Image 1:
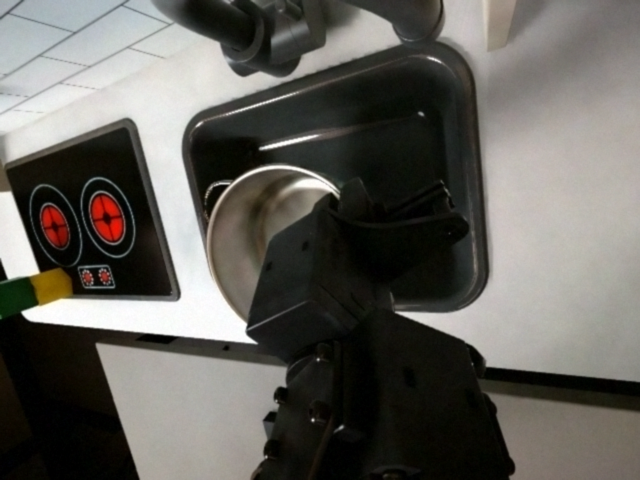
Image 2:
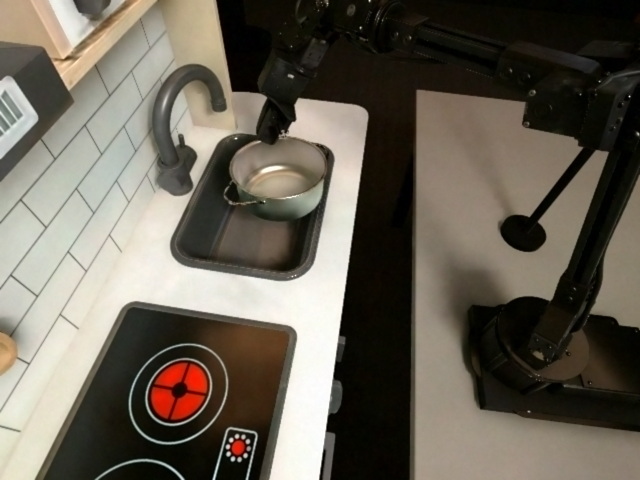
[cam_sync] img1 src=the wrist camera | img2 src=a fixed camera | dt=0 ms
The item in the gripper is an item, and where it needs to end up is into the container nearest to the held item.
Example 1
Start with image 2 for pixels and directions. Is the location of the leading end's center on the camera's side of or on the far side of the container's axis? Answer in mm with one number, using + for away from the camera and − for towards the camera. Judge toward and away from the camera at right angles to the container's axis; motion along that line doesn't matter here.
-8.4
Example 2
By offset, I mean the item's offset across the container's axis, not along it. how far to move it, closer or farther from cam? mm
farther, 8.4 mm
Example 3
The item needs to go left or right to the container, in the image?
Left
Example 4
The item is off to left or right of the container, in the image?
Right
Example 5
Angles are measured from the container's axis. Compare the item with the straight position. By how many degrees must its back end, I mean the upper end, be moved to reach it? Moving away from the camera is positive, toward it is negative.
-4°
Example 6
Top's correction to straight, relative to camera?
4° toward the camera.
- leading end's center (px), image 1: [313, 241]
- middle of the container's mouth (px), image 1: [308, 203]
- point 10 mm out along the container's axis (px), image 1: [302, 205]
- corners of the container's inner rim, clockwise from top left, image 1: [180, 128], [456, 41], [477, 304], [221, 298]
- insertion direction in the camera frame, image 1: [0.43, -0.24, 0.87]
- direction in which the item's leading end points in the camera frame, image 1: [0.37, -0.21, 0.90]
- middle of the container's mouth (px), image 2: [260, 194]
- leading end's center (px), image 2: [281, 195]
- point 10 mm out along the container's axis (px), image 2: [259, 189]
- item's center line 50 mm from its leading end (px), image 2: [279, 165]
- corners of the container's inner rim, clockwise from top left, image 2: [227, 133], [331, 147], [303, 275], [169, 254]
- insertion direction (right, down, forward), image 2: [-0.03, 0.58, 0.81]
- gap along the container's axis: 3.5 mm
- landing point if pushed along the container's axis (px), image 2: [281, 197]
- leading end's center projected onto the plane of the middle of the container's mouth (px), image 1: [315, 240]
